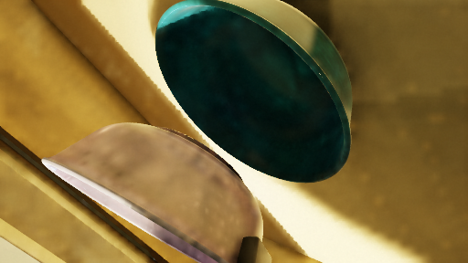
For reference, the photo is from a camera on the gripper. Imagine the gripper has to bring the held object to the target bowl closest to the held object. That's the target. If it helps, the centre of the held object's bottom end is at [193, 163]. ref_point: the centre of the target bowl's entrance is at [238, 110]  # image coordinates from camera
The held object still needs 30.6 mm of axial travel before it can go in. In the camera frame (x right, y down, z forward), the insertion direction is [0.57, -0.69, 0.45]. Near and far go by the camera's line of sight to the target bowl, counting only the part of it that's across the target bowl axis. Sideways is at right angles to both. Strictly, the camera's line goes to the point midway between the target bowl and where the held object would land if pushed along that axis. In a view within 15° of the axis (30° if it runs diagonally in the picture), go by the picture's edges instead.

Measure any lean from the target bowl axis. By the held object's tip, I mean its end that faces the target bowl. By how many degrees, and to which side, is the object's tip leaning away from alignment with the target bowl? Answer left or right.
7.9 degrees, left

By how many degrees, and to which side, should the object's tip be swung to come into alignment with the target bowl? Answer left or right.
7.9 degrees, right

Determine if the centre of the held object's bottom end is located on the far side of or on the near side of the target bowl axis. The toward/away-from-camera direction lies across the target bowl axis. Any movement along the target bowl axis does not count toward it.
Far side
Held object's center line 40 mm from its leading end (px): [152, 228]
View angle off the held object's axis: 72.2°
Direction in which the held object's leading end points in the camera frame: [0.45, -0.76, 0.47]
